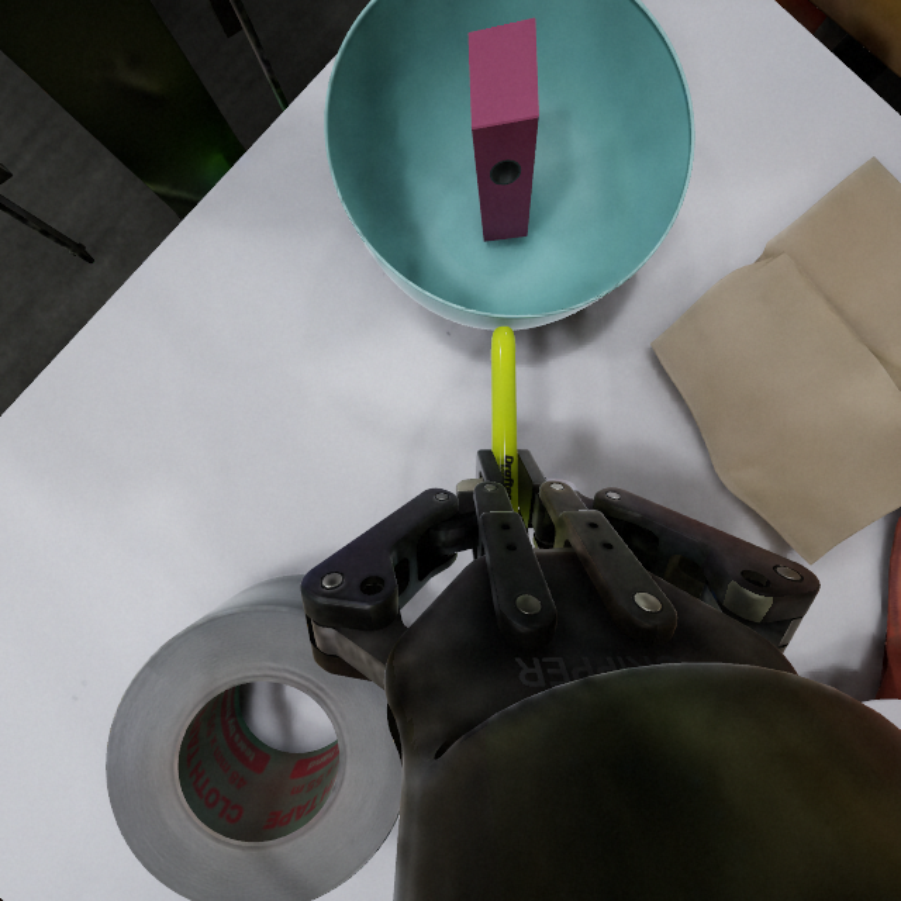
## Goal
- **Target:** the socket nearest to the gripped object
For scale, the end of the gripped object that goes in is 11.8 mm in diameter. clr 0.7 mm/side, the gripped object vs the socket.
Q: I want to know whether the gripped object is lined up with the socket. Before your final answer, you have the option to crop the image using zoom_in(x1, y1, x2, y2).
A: zoom_in(280, 30, 670, 420)
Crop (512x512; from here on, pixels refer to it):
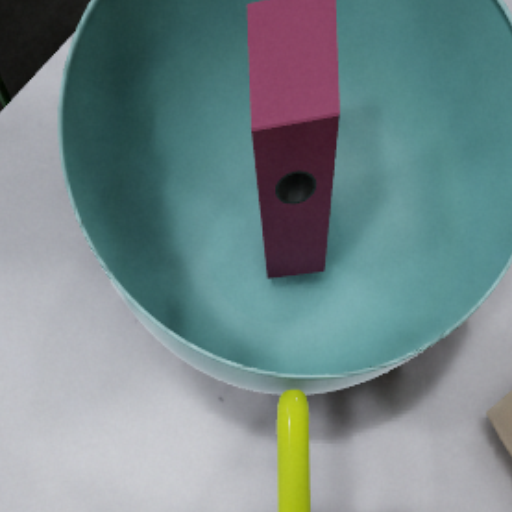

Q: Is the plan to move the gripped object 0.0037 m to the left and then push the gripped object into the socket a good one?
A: Not yet. That move goes the wrong way. Tilt the gripped object's tail end 2 deg further from the camera, pivoting on its leading end. Shift the gripped object 0.0037 m to the right. Then guide it straight in.

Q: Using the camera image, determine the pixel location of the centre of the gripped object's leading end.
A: (292, 392)

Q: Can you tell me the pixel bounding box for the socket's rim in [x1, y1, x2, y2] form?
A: [277, 173, 313, 202]

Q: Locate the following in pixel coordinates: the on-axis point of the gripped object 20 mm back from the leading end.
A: (293, 446)

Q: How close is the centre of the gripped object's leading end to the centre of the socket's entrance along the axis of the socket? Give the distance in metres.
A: 0.0758 m

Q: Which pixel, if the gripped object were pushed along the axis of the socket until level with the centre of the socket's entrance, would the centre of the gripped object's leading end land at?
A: (285, 189)

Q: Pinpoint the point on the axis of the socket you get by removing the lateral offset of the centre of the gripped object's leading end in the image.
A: (302, 392)
